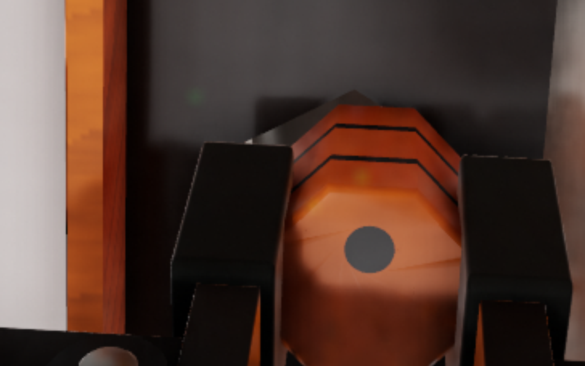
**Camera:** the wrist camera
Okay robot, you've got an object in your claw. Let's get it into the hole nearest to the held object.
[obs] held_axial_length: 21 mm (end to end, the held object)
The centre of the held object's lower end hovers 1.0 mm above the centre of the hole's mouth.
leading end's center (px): (372, 190)
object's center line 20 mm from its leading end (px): (367, 284)
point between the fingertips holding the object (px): (371, 227)
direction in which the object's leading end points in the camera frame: [0.05, -0.26, 0.96]
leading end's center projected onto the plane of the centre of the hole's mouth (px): (372, 186)

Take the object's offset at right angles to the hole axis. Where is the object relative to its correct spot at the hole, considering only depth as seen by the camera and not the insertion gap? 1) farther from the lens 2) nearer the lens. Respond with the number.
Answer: 2

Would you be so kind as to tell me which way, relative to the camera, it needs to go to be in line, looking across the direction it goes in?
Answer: Away from the camera

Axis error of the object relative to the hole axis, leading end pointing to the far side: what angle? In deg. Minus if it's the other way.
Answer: 0
